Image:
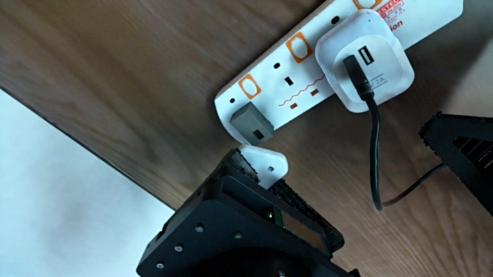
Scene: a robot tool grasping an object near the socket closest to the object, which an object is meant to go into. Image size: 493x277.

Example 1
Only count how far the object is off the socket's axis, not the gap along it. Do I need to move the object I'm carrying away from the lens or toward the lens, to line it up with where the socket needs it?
I need to move it toward the lens.

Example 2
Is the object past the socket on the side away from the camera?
Yes

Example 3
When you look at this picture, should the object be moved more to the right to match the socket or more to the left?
right

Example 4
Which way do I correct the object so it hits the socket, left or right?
right

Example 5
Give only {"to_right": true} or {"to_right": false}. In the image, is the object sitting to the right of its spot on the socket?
{"to_right": false}
